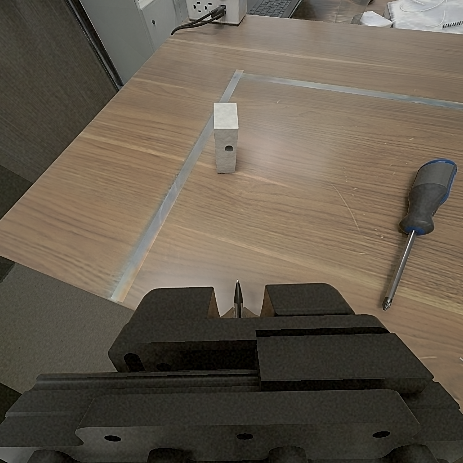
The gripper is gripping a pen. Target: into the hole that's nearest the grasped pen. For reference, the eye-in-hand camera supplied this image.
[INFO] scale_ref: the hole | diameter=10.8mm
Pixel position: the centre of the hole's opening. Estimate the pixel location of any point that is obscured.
(229, 149)

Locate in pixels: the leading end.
(237, 279)

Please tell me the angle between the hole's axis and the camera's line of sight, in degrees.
42.1 deg

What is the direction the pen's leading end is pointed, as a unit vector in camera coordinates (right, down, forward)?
[-0.04, -0.99, 0.10]

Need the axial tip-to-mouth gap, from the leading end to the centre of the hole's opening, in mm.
161.1 mm

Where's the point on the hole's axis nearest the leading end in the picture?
(235, 279)

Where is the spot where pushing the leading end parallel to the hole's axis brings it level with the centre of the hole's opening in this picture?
(230, 147)

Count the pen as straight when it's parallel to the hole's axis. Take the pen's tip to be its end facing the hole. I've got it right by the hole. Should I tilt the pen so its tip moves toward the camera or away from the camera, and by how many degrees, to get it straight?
Tip away from the camera, 16.2°
